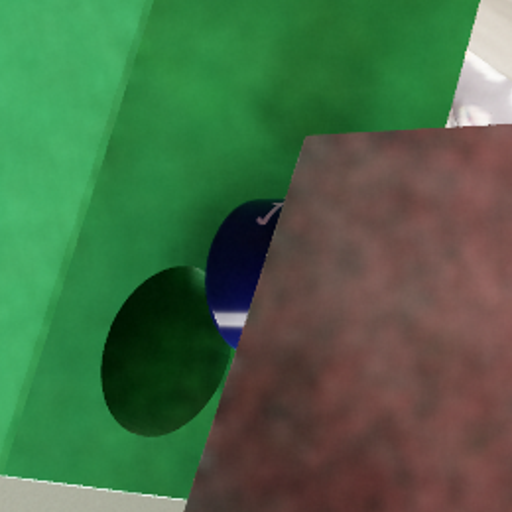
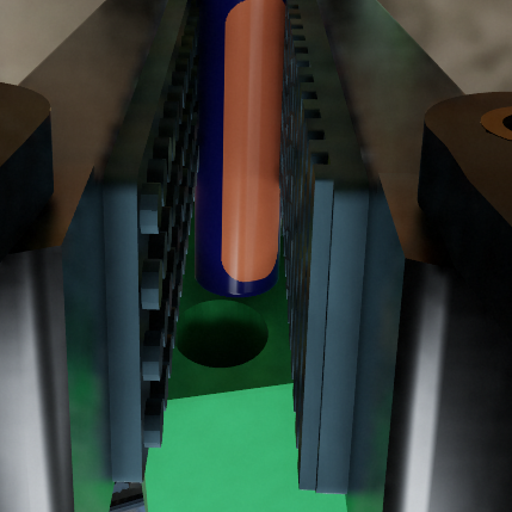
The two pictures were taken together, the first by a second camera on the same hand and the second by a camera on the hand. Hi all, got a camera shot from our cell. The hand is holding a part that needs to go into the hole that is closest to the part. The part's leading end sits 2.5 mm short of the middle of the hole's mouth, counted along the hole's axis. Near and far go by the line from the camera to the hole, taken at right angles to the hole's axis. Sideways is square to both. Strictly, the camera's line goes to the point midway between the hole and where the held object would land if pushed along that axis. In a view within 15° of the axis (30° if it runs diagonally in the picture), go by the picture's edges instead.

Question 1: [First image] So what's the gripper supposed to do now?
Swing the part's back end 13° toward the bottom of the picture and 2° toward the viewer, pivoting on its leading end. Move the part 6 mm toward the bottom of the picture and 2 mm toward the viewer. Then guide it straight in.
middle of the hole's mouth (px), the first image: (168, 350)
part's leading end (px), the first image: (251, 276)
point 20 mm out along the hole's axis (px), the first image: (370, 432)
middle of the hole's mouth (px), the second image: (220, 332)
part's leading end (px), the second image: (236, 279)
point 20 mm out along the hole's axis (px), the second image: (218, 197)
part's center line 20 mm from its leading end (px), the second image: (239, 124)
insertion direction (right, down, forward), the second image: [0.03, 0.82, 0.58]
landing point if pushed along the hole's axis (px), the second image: (236, 294)
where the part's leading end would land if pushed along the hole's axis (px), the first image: (228, 268)
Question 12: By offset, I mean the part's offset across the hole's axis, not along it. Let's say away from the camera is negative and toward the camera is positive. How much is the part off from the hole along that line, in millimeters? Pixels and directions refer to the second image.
-7 mm
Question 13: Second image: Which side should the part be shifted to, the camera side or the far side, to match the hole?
The camera side, 7 mm.
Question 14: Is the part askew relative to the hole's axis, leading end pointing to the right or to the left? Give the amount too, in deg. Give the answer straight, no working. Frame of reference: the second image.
1° left
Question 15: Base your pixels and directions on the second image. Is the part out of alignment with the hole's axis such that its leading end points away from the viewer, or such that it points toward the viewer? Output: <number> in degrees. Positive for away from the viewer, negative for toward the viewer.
-14
